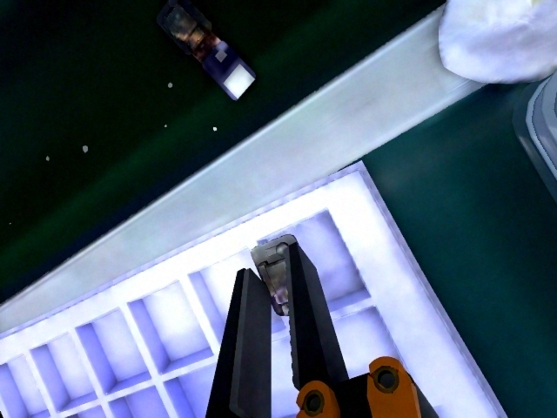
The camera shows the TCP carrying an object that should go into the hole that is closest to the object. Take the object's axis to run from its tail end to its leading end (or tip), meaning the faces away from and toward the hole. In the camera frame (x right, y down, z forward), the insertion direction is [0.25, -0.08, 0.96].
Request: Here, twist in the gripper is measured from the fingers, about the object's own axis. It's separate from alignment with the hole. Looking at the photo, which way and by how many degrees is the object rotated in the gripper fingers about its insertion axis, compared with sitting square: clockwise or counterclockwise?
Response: clockwise, 5°
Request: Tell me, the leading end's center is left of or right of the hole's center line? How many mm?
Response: left, 11.0 mm
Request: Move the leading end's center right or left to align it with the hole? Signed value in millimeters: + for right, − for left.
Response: 11.0
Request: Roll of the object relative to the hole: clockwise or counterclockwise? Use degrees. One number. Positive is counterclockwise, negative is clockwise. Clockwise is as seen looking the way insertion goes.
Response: -4
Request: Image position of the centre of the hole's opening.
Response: (311, 267)
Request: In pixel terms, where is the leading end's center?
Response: (285, 275)
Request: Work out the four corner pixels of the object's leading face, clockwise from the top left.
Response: (249, 248), (293, 231), (323, 302), (277, 317)
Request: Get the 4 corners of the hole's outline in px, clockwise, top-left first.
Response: (256, 240), (327, 206), (371, 296), (296, 324)
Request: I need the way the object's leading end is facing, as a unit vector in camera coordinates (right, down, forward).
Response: [0.23, -0.10, 0.97]
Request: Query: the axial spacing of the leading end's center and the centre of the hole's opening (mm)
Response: 18.6 mm
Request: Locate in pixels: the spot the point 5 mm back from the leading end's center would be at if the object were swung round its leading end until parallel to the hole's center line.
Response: (283, 278)
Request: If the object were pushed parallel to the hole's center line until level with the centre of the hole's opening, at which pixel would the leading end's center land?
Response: (292, 265)
